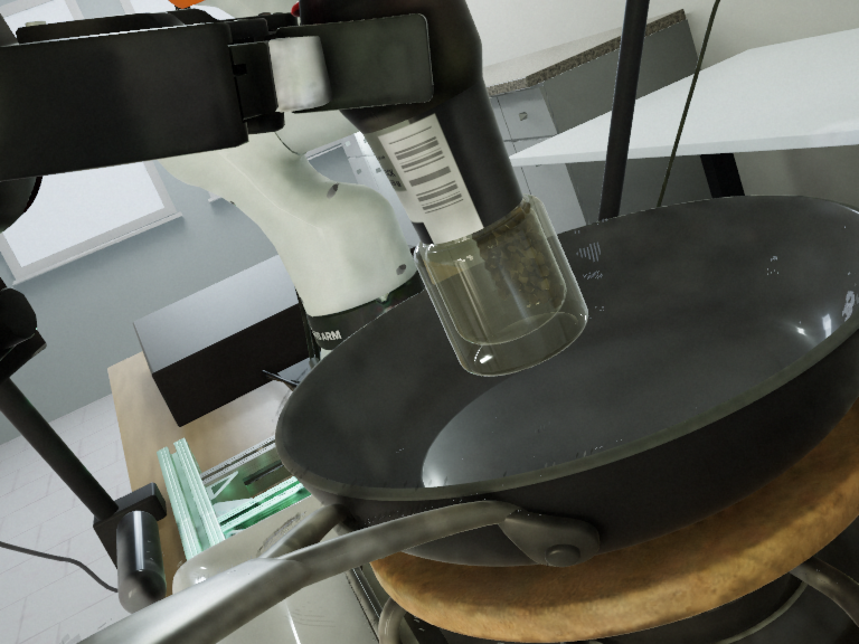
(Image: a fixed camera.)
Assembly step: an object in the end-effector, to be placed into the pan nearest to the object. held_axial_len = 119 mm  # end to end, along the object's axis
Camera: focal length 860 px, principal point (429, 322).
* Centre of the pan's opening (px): (557, 315)
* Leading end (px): (526, 341)
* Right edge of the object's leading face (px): (588, 315)
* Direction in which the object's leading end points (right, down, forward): [0.41, 0.84, 0.35]
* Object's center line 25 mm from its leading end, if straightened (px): (499, 269)
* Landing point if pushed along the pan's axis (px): (530, 352)
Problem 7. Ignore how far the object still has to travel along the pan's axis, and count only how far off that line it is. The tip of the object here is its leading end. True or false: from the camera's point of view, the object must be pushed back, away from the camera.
True
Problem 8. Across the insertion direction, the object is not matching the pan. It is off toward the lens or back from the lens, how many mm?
Toward the lens, 25 mm.
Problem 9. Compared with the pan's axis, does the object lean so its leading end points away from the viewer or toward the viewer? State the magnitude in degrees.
4 degrees away
